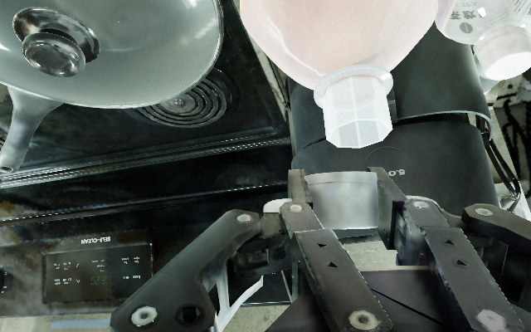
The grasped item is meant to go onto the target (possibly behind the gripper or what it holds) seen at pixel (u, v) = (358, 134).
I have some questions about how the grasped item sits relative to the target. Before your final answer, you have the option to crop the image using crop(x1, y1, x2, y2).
crop(250, 70, 440, 260)
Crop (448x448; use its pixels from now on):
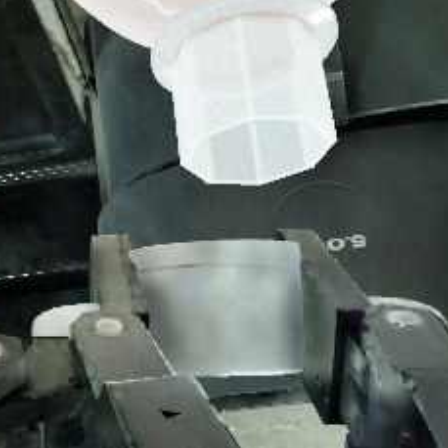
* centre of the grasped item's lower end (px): (211, 248)
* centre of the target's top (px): (256, 153)
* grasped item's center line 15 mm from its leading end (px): (216, 328)
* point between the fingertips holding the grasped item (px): (197, 277)
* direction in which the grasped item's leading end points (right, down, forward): [-0.03, -0.99, 0.16]
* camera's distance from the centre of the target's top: 15.1 cm
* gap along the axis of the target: 11.0 mm
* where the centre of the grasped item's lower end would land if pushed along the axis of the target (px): (204, 196)
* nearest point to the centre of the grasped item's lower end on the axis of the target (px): (265, 209)
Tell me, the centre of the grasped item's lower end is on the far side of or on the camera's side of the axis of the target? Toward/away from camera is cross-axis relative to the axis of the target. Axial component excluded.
far side
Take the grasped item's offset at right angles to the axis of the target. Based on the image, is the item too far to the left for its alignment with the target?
Yes
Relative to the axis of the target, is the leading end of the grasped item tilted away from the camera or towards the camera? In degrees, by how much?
14° towards
